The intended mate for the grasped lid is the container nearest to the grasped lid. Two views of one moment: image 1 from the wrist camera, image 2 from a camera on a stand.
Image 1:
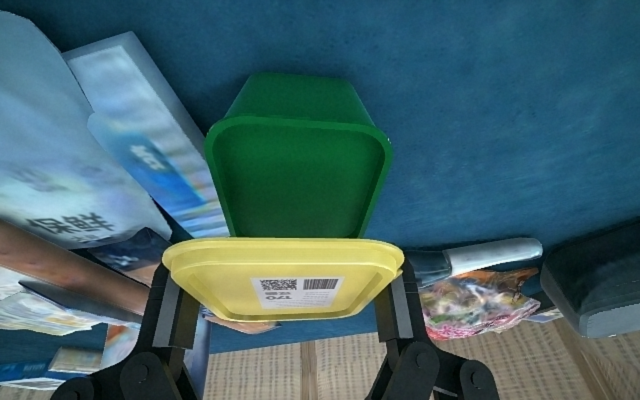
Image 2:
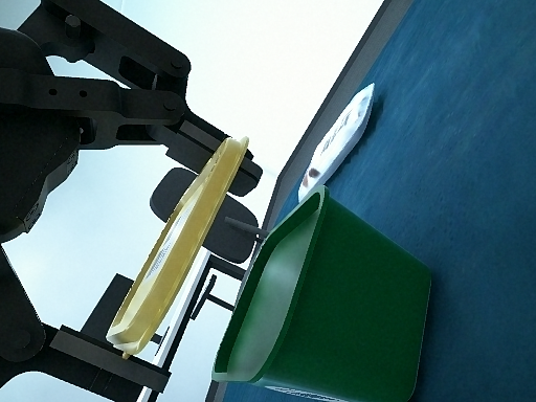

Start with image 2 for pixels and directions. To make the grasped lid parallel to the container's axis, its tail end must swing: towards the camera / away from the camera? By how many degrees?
away, 7 deg
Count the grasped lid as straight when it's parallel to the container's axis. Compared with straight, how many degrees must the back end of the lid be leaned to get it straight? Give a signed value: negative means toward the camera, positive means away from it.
+7°
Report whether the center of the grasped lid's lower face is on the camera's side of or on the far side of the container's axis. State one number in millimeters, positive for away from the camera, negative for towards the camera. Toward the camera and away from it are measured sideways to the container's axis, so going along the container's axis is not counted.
-10
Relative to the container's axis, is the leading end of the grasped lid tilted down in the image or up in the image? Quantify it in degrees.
down, 3 deg
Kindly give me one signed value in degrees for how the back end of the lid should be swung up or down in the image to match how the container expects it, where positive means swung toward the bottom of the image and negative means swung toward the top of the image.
+3°
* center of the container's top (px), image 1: (299,203)
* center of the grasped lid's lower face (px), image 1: (290,286)
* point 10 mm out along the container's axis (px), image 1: (299,221)
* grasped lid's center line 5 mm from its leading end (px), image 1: (290,298)
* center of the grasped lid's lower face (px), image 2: (178,251)
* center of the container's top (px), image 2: (262,287)
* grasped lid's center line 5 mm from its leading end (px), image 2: (165,244)
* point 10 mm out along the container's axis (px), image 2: (239,277)
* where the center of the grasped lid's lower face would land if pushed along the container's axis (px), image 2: (266,291)
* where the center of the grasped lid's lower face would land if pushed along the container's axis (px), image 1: (292,215)
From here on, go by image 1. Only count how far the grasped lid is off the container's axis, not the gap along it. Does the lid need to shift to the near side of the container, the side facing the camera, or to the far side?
near
